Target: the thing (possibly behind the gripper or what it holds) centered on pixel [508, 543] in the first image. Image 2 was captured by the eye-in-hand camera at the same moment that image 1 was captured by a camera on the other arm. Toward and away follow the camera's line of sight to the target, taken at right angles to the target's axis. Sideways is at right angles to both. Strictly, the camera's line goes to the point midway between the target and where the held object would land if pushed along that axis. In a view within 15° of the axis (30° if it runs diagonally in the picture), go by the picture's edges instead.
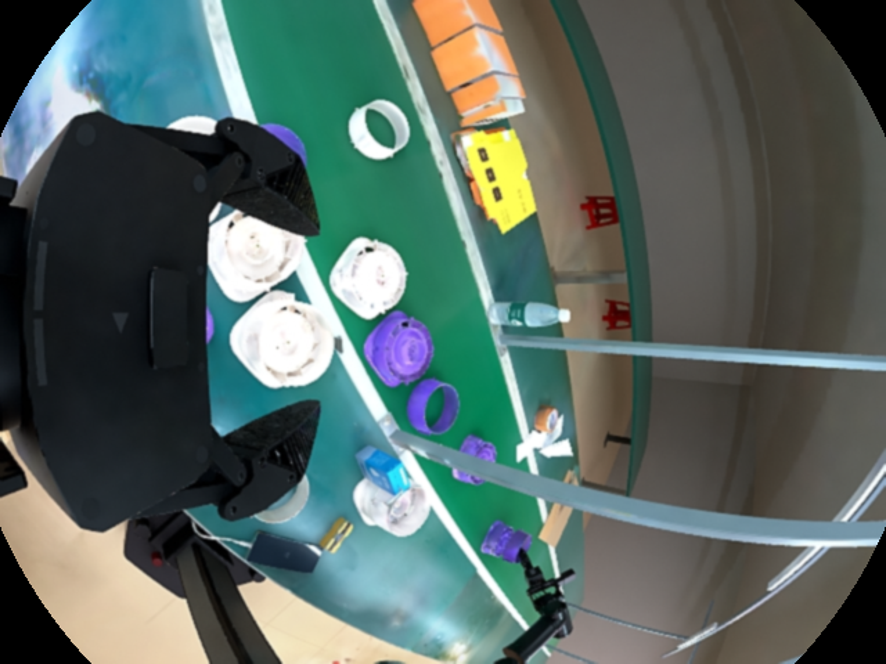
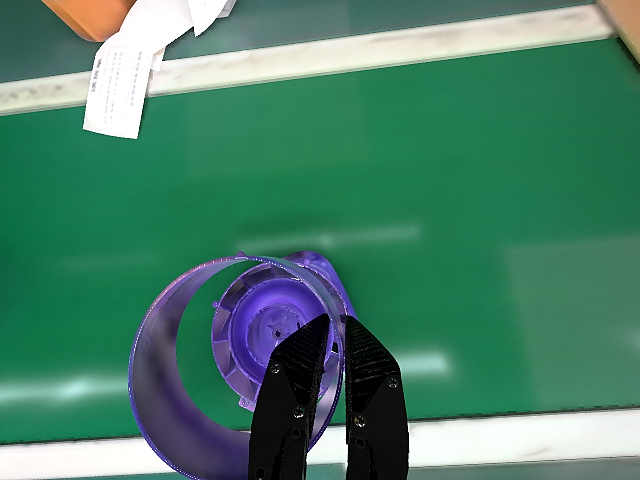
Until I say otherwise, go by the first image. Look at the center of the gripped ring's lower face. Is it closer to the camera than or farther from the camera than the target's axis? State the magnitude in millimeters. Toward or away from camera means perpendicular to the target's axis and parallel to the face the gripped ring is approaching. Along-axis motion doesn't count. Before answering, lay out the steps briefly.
The first image: leading end at [512, 544], target at [508, 543]
The second image: leading end at [258, 340], target at [275, 336]
Let g be the gap along the axis, d the offset away from the first image's camera, and s the offset downward in the first image
s ≈ -3.6 mm
In the first image it looks 13.3 mm out along the axis: 0.93 g + 0.36 d = 13.3
In the second image it looks 10.8 mm out along the axis: 0.32 g - 0.89 d + 0.33 s = 10.8
Solving: g = 17.1 mm, d = -7.3 mm
Final answer: Closer, 7.3 mm

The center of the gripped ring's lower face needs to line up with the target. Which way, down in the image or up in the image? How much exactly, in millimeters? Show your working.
Leading end at [512, 544], target at [508, 543]
Gap along the axis ≈ 17.1 mm
Pushed straight on, it lands at [508, 542]
Its miss has a component of 1.0 px up in the image
Scale that way ≈ 0.27 px/mm
Offset = 1.0 / 0.27 = 3.7 mm
Final answer: Down, 3.7 mm

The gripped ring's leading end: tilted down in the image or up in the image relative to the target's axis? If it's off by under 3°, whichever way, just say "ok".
ok

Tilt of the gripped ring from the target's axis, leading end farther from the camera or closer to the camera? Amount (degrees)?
Closer, 4°
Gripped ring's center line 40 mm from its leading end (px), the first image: [521, 548]
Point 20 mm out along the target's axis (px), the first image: [513, 545]
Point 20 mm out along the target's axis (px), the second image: [268, 342]
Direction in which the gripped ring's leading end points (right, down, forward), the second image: [0.00, 0.17, 0.99]
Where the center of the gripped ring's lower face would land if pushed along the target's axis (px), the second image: [265, 335]
